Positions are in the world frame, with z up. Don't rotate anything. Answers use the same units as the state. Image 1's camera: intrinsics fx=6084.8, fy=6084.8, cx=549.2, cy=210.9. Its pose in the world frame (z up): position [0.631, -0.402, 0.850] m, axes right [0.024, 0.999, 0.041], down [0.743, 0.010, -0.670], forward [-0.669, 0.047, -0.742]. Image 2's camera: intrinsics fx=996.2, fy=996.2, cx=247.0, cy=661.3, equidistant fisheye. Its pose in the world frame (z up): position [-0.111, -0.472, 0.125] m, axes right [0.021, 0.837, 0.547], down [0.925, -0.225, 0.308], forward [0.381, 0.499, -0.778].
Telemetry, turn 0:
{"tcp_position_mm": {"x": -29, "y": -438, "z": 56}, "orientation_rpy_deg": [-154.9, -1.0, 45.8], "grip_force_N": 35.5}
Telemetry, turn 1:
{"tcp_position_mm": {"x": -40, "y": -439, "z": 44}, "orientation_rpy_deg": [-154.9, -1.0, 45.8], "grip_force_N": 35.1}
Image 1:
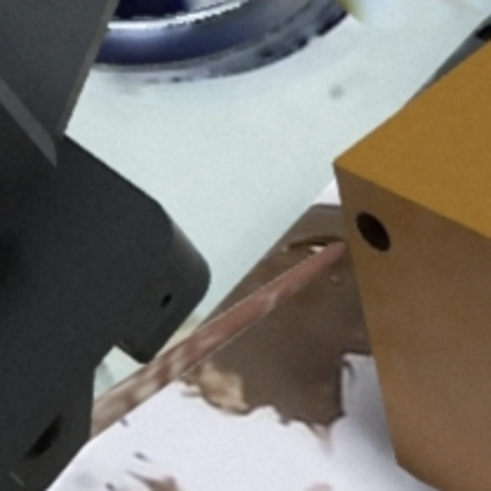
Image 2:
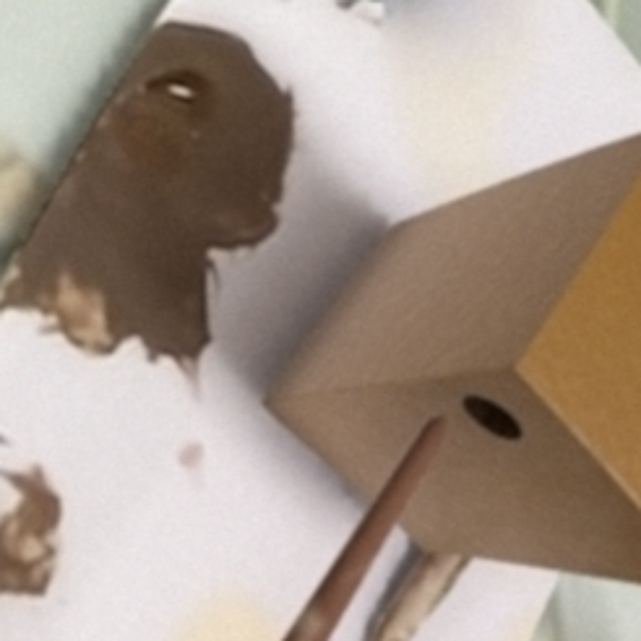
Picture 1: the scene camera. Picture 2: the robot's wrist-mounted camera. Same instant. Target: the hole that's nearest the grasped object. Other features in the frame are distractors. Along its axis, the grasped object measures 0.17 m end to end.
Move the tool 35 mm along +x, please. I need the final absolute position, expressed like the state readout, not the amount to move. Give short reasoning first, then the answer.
Now at {"x": -40, "y": -439, "z": 44}
Move by {"x": 35, "y": 0, "z": 0}
x: -40 + 35 = -5
y: -439 + 0 = -439
z: 44 + 0 = 44
Answer: {"x": -5, "y": -439, "z": 44}

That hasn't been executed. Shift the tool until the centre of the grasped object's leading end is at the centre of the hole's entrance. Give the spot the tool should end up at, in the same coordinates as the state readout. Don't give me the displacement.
{"x": -40, "y": -434, "z": 48}
